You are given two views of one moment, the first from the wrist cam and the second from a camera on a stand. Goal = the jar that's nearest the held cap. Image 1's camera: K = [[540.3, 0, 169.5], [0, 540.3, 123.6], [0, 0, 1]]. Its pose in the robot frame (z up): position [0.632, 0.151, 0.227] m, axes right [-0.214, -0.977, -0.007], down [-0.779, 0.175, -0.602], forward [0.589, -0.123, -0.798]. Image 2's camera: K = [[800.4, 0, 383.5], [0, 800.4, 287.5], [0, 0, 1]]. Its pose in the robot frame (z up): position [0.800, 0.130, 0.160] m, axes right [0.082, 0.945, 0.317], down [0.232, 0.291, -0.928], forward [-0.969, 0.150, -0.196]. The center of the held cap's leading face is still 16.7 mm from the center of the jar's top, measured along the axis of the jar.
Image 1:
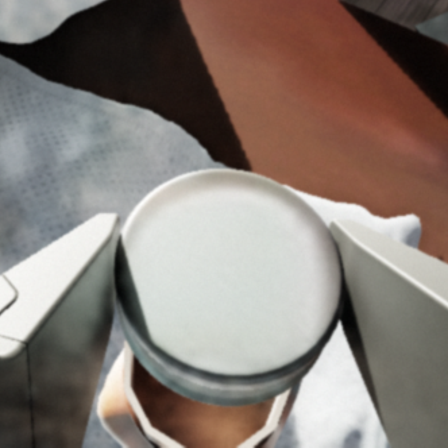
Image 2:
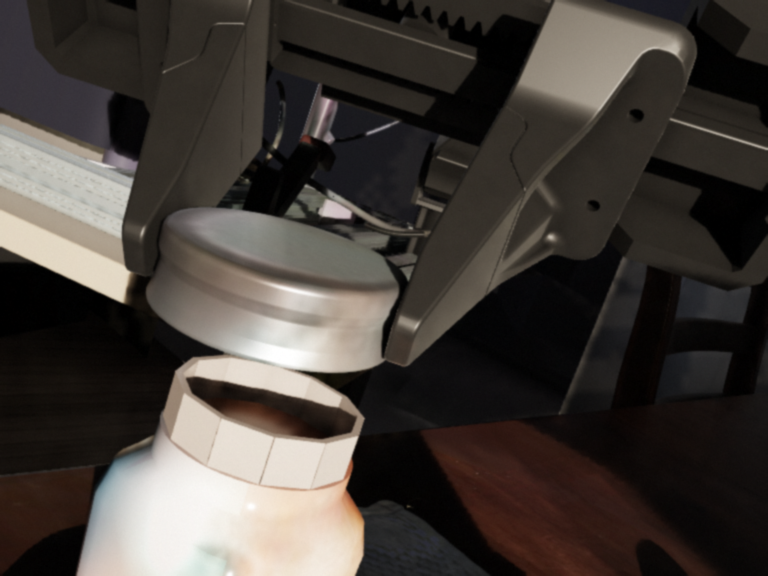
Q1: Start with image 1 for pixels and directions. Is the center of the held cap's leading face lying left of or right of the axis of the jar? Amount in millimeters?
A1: 0.4 mm right
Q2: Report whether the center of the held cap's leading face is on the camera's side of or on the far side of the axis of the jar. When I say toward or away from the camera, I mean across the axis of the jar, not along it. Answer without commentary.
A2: Far side
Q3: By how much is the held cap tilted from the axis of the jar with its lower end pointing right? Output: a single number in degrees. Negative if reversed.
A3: -1
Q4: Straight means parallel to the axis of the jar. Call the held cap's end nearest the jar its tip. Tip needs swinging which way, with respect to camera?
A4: Away from the camera.
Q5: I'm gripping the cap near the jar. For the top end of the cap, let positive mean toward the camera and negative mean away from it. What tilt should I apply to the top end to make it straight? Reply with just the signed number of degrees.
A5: 4
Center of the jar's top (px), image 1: (206, 361)
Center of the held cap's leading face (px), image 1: (222, 290)
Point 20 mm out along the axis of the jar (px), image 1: (211, 333)
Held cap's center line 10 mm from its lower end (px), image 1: (227, 267)
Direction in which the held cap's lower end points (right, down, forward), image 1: [-0.02, 0.65, 0.76]
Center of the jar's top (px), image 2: (272, 395)
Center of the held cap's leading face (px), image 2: (271, 317)
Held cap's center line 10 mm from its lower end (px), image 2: (286, 262)
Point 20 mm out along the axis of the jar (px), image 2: (304, 295)
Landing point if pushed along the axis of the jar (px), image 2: (244, 405)
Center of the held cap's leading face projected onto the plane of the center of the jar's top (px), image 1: (217, 316)
